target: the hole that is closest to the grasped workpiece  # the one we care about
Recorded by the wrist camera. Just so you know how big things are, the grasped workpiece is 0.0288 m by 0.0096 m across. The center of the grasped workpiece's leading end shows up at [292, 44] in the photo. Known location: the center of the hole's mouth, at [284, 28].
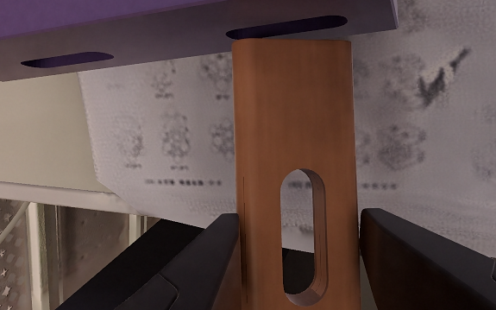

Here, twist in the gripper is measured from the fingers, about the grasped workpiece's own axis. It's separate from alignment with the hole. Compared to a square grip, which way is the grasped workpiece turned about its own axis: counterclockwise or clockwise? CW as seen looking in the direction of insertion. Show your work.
Across its leading end, its midline runs from [232, 43] to [349, 45]
Square in the fingers, that would run from [231, 45] to [352, 42]
So it's rolled about 10° clockwise
So: clockwise

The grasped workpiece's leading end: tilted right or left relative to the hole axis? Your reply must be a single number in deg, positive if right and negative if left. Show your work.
Leading end at [292, 44]
50 mm back along its center line: [299, 257]
If it were straight, that would be at [302, 258]
The difference has a component of 2.9 px left
At about 4.33 px/mm, that's 2.9 / 4.33 = 0.7 mm
Its rear end leans asin(0.7 / 50) = 1° that way, so its leading end points right
So: 1

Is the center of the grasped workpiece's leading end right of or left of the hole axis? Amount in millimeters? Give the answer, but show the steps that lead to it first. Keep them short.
Leading end at [292, 44], hole at [284, 28]
Gap along the axis ≈ 4.0 mm
Pushed straight in, it lands at [291, 27]
Its miss has a component of 6.7 px right
Scale that way ≈ 4.23 px/mm
Offset = 6.7 / 4.23 = 1.6 mm
So: 1.6 mm right

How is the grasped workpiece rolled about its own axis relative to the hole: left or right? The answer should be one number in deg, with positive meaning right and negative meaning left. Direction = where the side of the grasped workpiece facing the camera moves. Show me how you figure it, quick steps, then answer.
Across its leading end, its midline runs from [232, 43] to [349, 45]
Matched to the hole, that would run from [236, 50] to [353, 37]
So it's rolled about 31° right
So: 31
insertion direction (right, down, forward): [-0.04, -1.00, 0.05]
